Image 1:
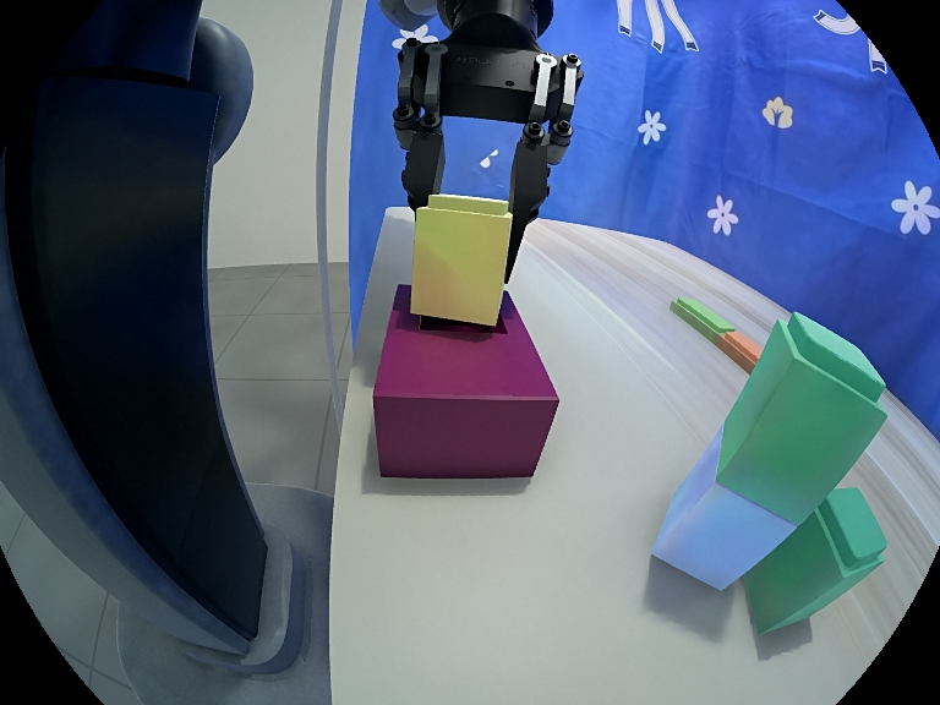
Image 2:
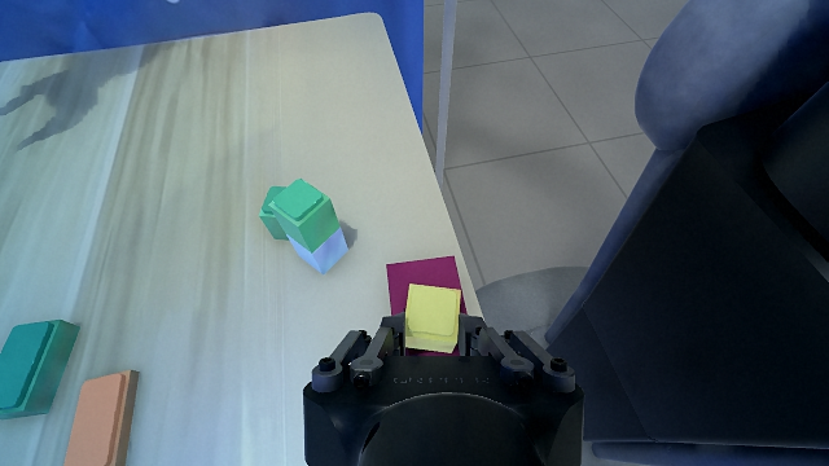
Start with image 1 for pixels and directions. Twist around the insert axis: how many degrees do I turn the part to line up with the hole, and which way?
15°, counterclockwise
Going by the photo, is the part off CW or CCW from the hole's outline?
It's off 15° CW.
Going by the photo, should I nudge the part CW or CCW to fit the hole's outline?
Nudge it 15° CCW.
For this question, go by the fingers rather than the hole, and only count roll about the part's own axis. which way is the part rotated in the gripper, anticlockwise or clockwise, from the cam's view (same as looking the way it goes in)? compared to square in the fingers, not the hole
clockwise
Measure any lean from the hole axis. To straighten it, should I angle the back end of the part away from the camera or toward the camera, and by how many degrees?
Toward the camera, 5 degrees
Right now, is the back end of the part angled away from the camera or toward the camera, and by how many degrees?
Away from the camera, 5 degrees
